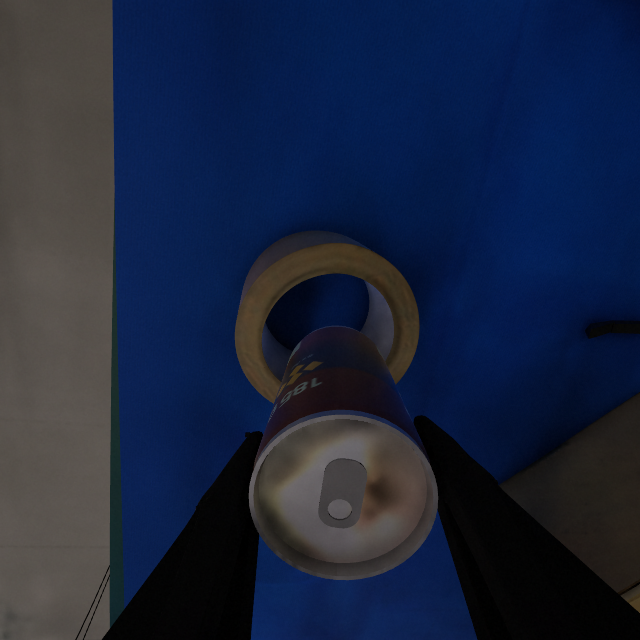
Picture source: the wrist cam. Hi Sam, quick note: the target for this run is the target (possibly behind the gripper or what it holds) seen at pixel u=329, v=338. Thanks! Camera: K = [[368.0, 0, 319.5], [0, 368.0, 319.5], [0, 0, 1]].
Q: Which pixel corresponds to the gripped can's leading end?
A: (336, 370)

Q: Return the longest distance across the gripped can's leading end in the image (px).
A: 92 px

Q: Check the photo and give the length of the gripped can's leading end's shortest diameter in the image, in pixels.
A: 87 px

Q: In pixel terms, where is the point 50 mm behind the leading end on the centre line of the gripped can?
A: (338, 412)

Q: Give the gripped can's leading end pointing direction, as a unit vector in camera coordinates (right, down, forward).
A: [0.03, -0.21, 0.98]

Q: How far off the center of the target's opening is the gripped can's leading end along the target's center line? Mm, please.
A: 16.4 mm

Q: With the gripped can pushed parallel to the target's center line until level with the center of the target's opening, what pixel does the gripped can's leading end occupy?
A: (331, 356)

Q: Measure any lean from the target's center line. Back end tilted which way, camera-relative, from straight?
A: Toward the camera.

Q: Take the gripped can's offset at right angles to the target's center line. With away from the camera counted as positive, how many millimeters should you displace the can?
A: -11.6 mm

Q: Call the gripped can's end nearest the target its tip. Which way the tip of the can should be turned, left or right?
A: It should be turned to the left.

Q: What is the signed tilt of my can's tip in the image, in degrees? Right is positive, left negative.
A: 6°

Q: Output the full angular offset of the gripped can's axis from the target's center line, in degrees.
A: 13 degrees
